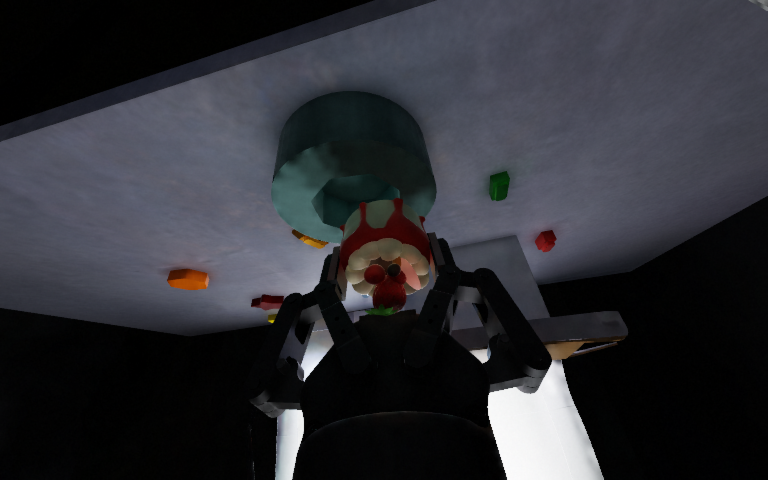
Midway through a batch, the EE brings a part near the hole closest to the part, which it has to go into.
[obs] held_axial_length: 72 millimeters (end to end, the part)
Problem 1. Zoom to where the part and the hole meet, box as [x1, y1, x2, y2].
[250, 160, 470, 380]
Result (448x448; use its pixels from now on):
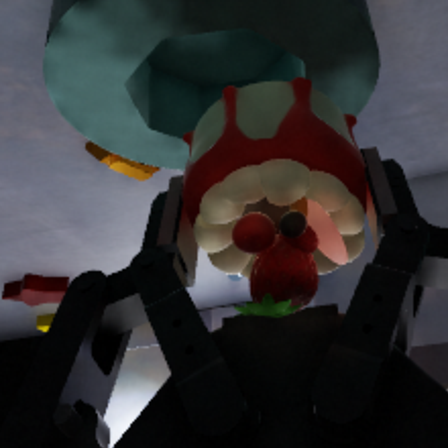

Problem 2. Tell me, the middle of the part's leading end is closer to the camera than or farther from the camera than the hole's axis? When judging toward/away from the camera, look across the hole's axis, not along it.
Farther

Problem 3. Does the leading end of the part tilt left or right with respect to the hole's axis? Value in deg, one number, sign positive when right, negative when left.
1.9

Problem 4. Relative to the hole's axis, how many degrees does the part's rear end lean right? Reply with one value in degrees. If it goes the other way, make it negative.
-1.9

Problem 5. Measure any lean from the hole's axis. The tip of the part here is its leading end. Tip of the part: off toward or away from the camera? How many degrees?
Away, 18.3°

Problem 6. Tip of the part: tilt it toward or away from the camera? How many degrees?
Toward, 18.3°
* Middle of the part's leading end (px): x=270, y=150
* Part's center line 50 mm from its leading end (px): x=279, y=252
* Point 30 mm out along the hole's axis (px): x=222, y=161
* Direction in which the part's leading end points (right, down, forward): [-0.06, -0.67, 0.74]
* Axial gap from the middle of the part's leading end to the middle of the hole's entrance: 19 mm
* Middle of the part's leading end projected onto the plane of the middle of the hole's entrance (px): x=266, y=110
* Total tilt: 18.4 degrees
